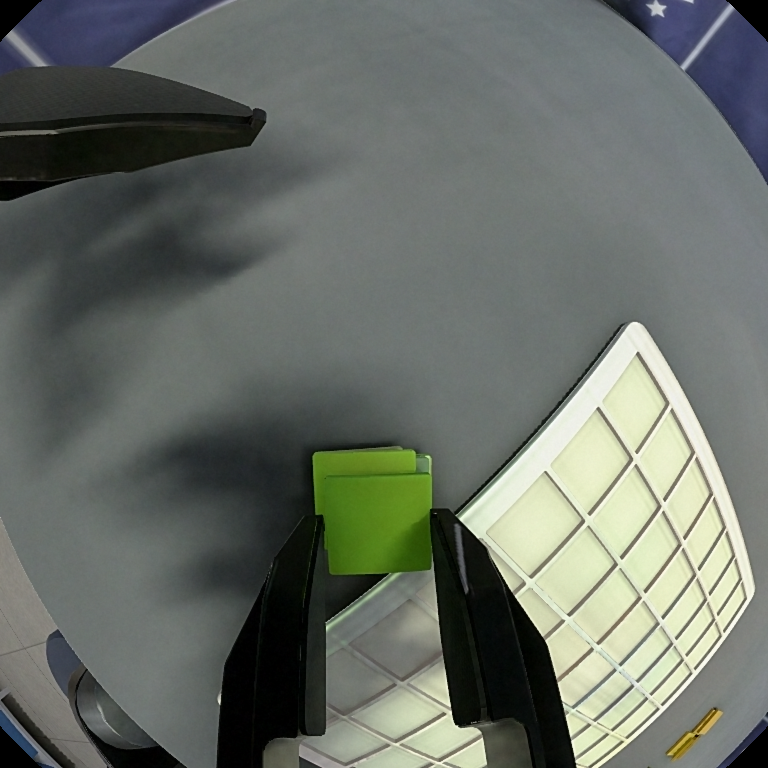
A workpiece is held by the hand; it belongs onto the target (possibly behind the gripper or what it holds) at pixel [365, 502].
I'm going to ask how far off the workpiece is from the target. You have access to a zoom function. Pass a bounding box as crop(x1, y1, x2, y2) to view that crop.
crop(230, 400, 480, 650)
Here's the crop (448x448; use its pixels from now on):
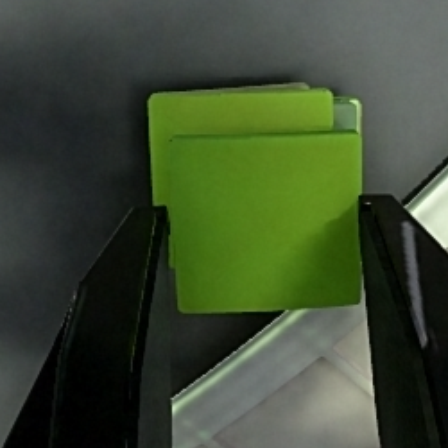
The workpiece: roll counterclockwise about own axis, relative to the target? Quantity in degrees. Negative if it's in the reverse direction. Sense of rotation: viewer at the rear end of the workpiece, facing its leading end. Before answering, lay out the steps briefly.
Across its leading end, its midline runs from [174, 222] to [357, 216]
Matched to the target, that would run from [174, 223] to [357, 215]
So it's rolled about 0°
Answer: 0
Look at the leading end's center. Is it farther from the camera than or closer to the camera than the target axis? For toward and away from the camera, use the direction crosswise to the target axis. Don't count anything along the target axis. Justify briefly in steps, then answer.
Leading end at [266, 221], target at [243, 183]
Gap along the axis ≈ 1.7 mm
Pushed straight on, it lands at [266, 217]
Its miss has a component of 36.4 px farther from the camera
Scale that way ≈ 6.43 px/mm
Offset = 36.4 / 6.43 = 5.7 mm
Answer: farther
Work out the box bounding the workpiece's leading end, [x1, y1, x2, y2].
[169, 128, 357, 303]
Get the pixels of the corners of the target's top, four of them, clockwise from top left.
[146, 94], [333, 89], [336, 262], [157, 269]
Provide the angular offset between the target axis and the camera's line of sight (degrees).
15 degrees
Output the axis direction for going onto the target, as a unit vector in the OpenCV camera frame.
[-0.07, 0.06, 1.00]
